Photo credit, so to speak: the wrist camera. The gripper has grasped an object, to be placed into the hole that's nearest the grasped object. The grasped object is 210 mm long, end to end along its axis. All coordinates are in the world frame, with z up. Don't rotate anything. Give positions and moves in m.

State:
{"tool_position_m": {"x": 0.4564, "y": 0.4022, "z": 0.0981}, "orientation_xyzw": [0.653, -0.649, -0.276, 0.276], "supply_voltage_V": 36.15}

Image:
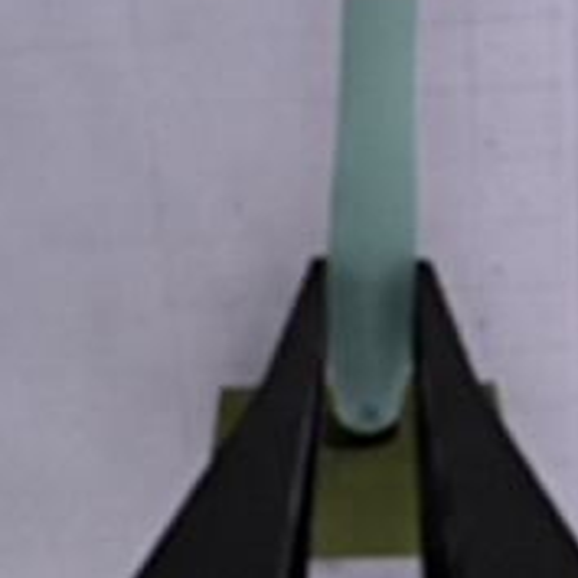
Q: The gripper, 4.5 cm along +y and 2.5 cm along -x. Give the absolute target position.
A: {"x": 0.4314, "y": 0.4472, "z": 0.0981}
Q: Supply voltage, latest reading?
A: 36.15 V
